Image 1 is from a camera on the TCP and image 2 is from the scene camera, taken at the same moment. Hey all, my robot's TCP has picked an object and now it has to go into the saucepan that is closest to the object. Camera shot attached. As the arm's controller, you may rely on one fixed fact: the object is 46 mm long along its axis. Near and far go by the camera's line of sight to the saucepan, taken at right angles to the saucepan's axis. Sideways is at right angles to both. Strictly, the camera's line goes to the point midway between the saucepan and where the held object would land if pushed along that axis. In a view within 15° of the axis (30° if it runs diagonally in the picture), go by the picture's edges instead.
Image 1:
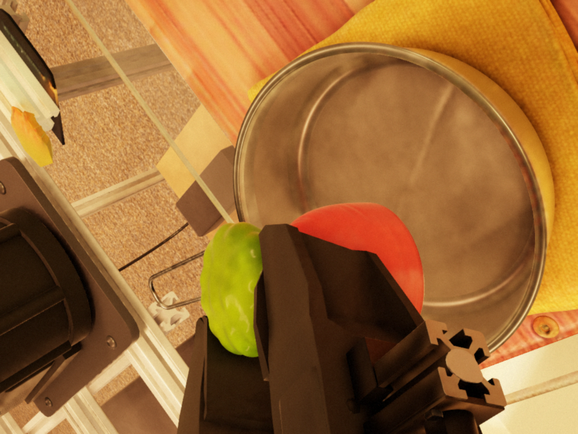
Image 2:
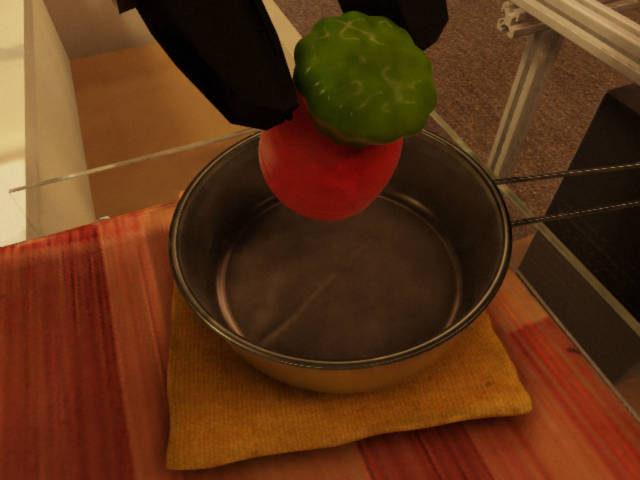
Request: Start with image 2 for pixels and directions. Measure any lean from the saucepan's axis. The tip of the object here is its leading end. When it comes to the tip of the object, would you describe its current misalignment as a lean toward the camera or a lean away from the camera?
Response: Away
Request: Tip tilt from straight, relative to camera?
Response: 22° away from the camera.
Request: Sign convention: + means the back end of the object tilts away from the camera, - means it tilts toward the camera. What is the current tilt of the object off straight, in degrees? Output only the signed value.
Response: -22
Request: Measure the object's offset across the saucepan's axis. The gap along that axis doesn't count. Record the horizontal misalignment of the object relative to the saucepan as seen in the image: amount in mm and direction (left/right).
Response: 4.9 mm left
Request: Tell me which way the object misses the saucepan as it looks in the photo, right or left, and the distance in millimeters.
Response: Left, 4.9 millimeters
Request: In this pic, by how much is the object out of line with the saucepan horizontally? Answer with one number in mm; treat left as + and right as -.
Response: +4.9 mm
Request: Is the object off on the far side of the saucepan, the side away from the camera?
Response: Yes
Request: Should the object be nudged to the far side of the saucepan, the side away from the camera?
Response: No
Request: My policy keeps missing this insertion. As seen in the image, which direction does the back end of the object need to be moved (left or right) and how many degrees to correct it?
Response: Left, 14 degrees
